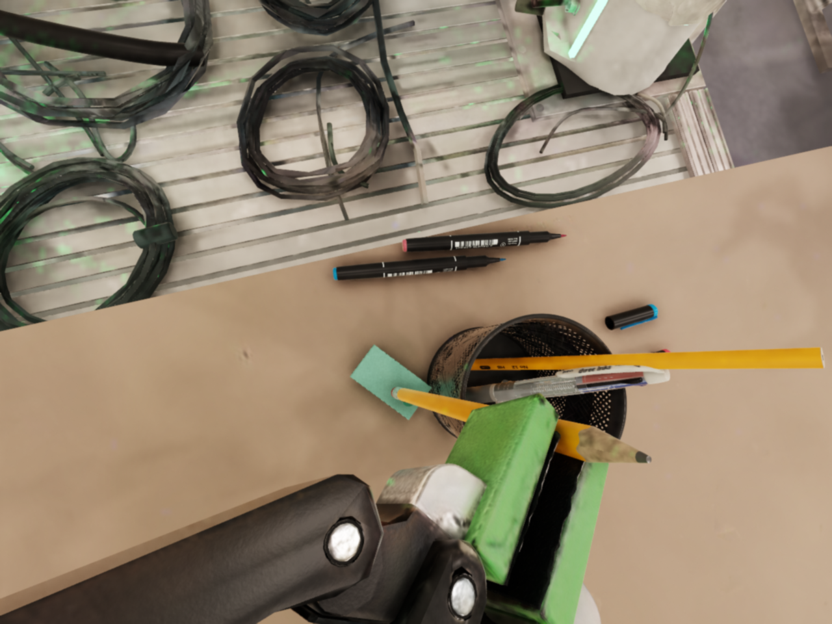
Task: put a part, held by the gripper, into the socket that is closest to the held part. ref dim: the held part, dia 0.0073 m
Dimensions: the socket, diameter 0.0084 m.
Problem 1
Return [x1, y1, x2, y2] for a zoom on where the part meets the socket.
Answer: [350, 340, 450, 440]
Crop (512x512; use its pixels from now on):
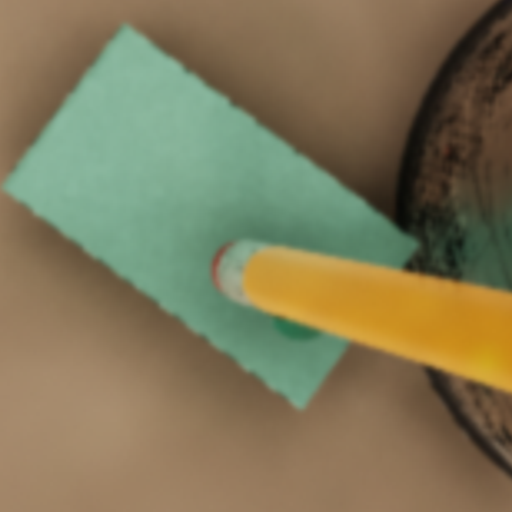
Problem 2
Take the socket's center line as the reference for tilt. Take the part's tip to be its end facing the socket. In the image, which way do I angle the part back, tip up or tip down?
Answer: Tip up
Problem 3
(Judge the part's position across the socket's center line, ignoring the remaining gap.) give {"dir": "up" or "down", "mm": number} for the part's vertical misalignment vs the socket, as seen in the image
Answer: {"dir": "up", "mm": 4.7}
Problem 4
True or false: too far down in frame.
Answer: False
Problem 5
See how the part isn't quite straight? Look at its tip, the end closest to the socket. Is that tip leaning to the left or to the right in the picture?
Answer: Left
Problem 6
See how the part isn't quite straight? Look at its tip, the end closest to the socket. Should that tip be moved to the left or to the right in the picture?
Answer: Right
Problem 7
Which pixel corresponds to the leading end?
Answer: [237, 269]
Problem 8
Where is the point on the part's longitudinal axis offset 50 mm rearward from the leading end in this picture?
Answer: [361, 302]
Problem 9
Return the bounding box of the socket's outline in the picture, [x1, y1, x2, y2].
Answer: [268, 270, 336, 340]
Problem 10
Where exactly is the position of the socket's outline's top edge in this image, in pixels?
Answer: [302, 270]
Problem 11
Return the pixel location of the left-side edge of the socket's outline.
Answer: [268, 306]
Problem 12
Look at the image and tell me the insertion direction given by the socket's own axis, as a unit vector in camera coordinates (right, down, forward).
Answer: [-0.13, 0.11, 0.99]
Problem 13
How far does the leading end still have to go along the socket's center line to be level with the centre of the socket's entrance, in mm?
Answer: Hard to tell when looking along the axis: roughly 0 to 11 mm. A look from the side would help.
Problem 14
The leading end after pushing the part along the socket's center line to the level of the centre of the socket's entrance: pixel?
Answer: [235, 267]
